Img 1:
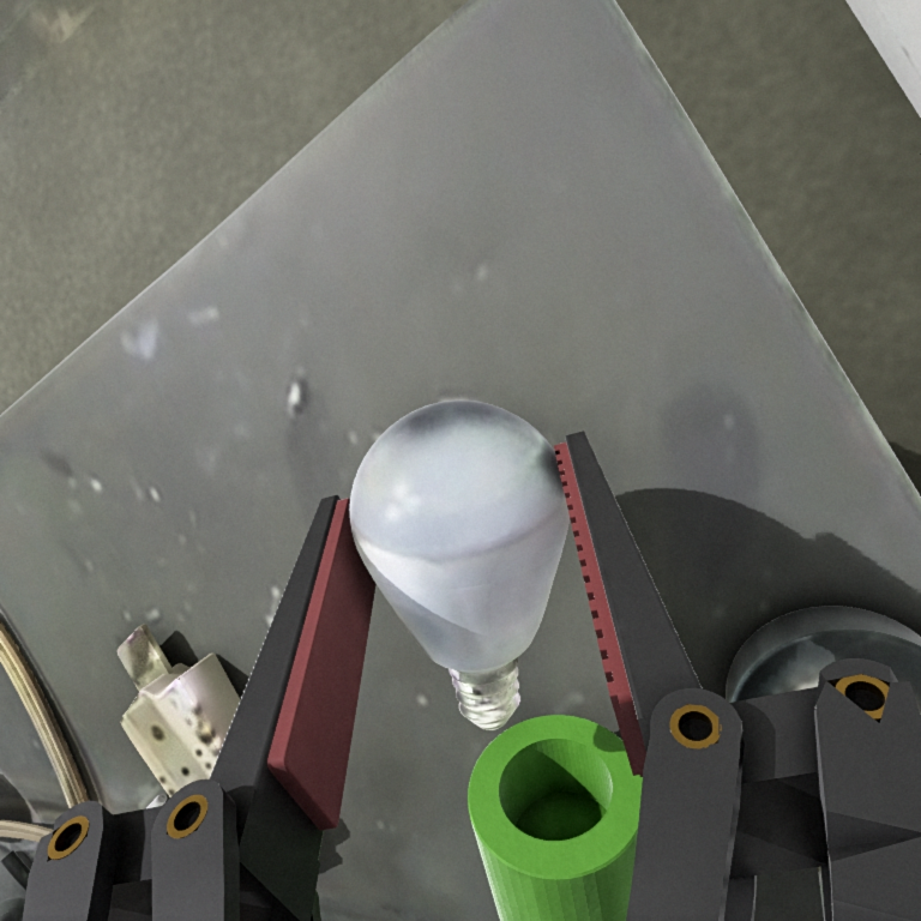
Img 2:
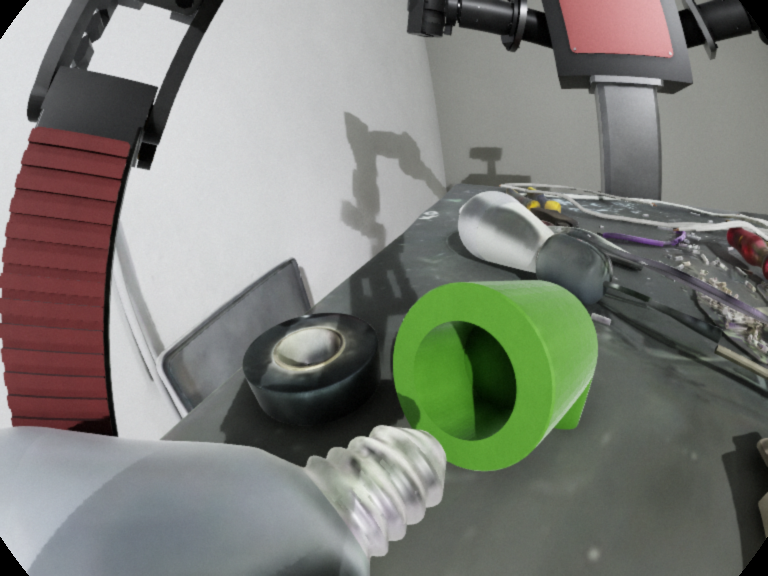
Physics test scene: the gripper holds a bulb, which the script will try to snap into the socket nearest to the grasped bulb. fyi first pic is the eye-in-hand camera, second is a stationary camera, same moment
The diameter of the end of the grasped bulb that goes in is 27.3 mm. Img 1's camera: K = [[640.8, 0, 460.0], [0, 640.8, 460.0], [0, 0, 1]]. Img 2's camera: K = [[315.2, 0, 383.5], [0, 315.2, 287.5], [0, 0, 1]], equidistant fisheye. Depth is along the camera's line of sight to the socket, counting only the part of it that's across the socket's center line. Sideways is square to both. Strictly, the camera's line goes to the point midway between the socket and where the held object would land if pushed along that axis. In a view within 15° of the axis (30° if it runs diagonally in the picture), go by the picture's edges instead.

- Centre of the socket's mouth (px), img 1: [554, 785]
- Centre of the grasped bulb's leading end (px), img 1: [492, 723]
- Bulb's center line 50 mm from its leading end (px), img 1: [465, 551]
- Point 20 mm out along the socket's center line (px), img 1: [545, 737]
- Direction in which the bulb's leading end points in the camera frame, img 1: [0.15, 0.96, 0.24]
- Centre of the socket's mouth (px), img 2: [459, 382]
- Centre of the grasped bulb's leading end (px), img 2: [432, 445]
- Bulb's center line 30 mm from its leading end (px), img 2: [273, 545]
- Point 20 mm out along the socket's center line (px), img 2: [401, 406]
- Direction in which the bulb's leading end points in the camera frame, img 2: [0.76, -0.25, 0.60]
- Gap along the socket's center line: 25.2 mm
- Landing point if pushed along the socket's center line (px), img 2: [504, 401]
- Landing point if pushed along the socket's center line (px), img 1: [507, 785]

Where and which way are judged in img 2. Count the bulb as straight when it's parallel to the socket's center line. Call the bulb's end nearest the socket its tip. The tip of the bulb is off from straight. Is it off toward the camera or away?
toward

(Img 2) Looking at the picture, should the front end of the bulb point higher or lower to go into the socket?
lower

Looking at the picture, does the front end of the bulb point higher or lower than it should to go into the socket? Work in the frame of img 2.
higher

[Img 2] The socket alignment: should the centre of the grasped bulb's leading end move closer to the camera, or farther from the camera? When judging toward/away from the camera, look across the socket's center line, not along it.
Farther

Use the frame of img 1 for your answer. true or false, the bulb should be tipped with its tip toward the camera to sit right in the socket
false

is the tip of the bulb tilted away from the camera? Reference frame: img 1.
no
